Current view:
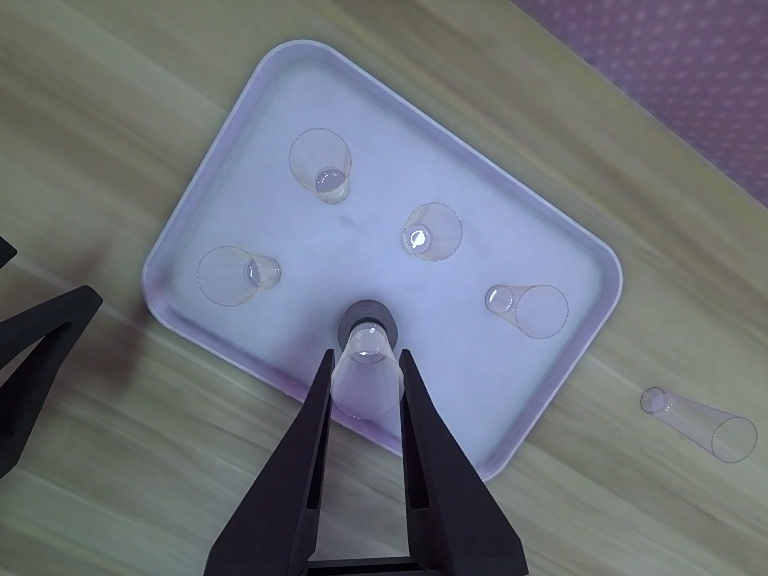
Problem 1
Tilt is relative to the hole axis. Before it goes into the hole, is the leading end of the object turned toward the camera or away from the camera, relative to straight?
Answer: toward
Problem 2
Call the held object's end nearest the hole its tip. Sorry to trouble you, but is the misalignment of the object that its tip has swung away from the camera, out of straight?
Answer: No
